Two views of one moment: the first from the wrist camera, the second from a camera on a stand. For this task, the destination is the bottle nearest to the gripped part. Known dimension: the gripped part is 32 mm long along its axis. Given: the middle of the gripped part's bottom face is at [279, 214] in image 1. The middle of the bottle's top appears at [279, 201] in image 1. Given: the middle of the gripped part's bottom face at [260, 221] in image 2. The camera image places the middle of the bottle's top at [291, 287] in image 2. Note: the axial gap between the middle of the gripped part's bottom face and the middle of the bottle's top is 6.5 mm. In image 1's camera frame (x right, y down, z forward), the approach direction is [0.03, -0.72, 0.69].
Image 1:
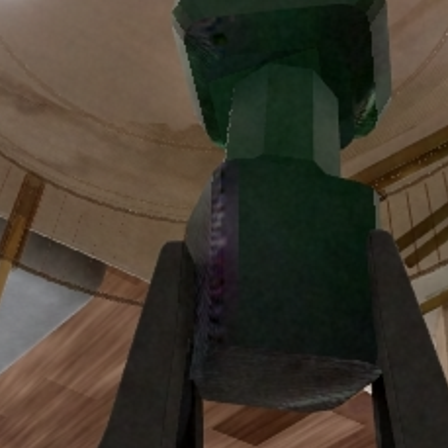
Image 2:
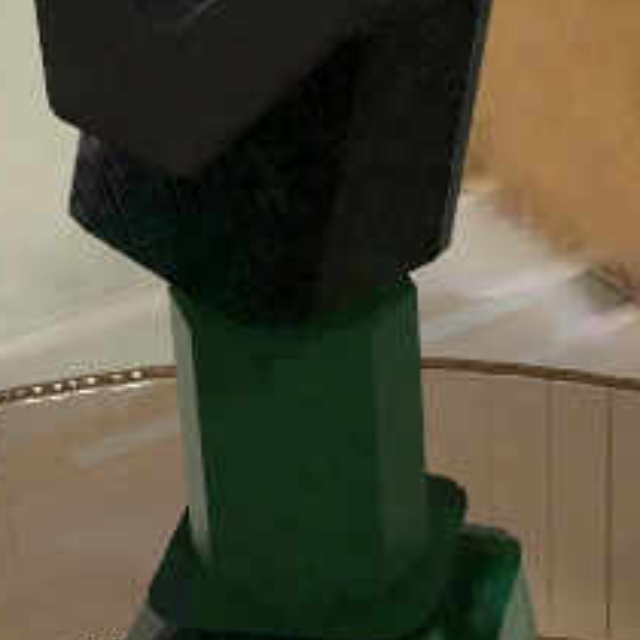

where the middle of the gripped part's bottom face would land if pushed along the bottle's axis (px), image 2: [265, 282]
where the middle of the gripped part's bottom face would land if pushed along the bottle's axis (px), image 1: [280, 190]
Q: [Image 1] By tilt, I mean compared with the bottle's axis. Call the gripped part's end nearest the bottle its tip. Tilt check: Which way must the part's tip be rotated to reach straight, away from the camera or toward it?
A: The tip must be rotated 12° away from the camera.
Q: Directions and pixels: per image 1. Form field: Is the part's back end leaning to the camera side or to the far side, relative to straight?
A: The back end leans 12° to the far side.
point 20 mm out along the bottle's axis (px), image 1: [275, 282]
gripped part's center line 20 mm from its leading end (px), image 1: [279, 315]
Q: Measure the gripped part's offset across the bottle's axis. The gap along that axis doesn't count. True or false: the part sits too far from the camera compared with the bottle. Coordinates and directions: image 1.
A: False
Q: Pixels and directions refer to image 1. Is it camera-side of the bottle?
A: Yes.
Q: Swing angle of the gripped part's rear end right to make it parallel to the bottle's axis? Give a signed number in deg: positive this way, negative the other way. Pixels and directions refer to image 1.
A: -2
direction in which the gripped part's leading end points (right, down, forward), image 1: [0.01, -0.85, 0.52]
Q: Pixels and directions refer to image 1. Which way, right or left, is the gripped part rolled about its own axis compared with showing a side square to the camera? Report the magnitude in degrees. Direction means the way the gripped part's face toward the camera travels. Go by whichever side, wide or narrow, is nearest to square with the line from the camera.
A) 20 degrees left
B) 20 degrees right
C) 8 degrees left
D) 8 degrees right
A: B
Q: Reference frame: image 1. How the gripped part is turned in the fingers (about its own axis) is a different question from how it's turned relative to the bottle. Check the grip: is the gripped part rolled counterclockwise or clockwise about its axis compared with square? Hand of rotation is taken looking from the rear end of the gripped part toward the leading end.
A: clockwise
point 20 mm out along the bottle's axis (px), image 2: [277, 98]
